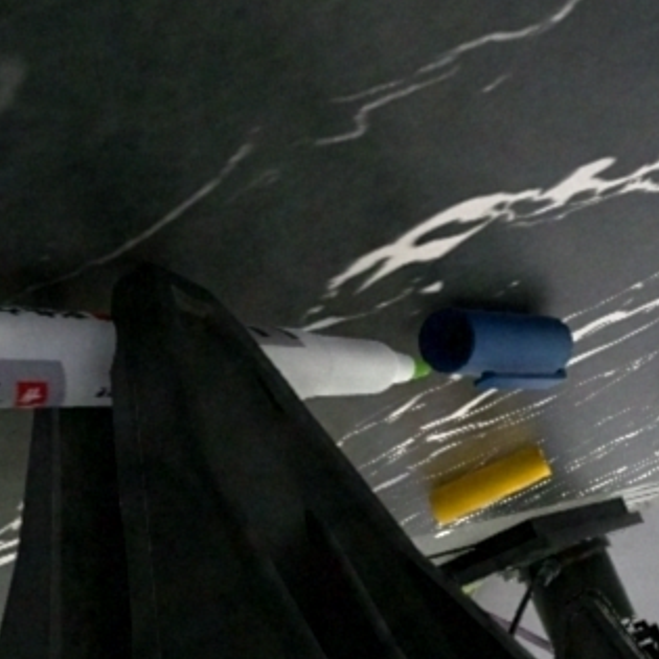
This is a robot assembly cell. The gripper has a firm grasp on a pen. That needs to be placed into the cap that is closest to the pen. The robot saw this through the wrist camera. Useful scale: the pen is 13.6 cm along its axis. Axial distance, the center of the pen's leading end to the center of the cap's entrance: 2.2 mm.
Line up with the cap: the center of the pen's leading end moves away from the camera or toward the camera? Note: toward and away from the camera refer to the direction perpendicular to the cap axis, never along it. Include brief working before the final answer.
Leading end at x=427, y=368, cap at x=446, y=340
Gap along the axis ≈ 2.2 mm
Pushed straight in, it lands at x=434, y=368
Its miss has a component of 10.7 px away from the camera
Scale that way ≈ 5.36 px/mm
Offset = 10.7 / 5.36 = 2.0 mm
Answer: toward
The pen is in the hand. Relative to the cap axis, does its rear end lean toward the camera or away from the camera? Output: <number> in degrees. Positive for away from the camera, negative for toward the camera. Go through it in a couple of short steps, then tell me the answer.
If it were straight, the pen would be seen about 29° from end-on
It's seen about 29° from end-on
Its rear end leans 29 - 29 = 0°
Answer: 0
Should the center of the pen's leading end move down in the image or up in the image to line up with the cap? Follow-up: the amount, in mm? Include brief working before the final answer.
Leading end at x=427, y=368, cap at x=446, y=340
Gap along the axis ≈ 2.2 mm
Pushed straight in, it lands at x=434, y=368
Its miss has a component of 28.2 px down in the image
Scale that way ≈ 6.08 px/mm
Offset = 28.2 / 6.08 = 4.6 mm
Answer: up, 4.6 mm
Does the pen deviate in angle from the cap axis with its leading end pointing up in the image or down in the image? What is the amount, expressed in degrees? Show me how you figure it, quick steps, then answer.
Leading end at x=427, y=368
50 mm back along its center line: x=235, y=363
If it were straight, that would be at x=234, y=365
The difference has a component of 1.6 px up in the image
At about 7.87 px/mm, that's 1.6 / 7.87 = 0.2 mm
Its rear end leans asin(0.2 / 50) = 0° that way
Answer: 0°
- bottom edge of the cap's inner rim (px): x=445, y=369
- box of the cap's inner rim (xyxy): [421, 312, 471, 369]
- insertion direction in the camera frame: [0.56, 0.02, 0.83]
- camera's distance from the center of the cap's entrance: 18.9 cm
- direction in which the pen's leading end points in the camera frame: [0.55, 0.02, 0.83]
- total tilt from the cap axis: 0°
